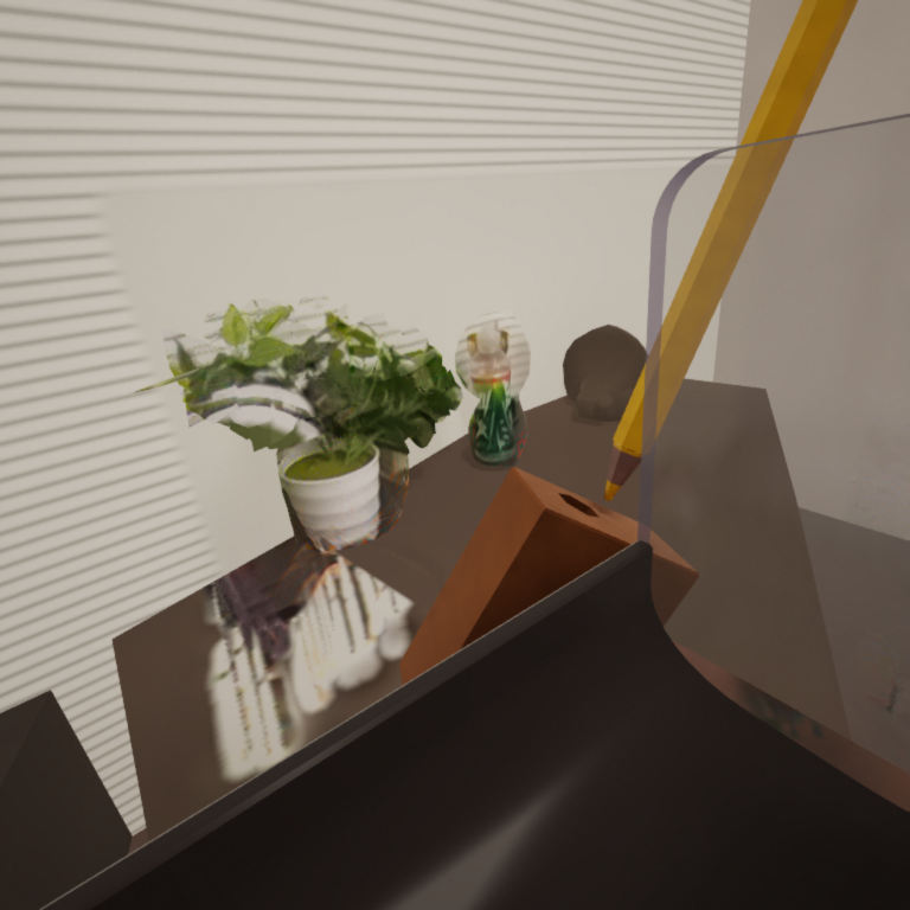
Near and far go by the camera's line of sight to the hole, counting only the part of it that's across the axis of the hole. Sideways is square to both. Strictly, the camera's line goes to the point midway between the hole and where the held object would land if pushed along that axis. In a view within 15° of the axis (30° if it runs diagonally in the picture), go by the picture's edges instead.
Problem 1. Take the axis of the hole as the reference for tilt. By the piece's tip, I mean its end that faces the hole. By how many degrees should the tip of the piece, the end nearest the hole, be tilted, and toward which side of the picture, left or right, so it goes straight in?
7.7° to the left

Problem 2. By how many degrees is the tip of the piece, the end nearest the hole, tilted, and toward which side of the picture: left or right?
7.7° to the right

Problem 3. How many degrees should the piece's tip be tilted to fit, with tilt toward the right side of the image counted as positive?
-7.7°

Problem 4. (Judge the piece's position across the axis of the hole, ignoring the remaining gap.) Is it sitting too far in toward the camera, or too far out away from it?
Too far out away from it

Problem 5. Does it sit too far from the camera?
Yes.

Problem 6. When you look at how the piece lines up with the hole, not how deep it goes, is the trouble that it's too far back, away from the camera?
Yes

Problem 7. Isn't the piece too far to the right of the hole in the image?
Yes

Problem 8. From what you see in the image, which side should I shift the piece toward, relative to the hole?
The left

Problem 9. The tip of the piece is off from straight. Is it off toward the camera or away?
away
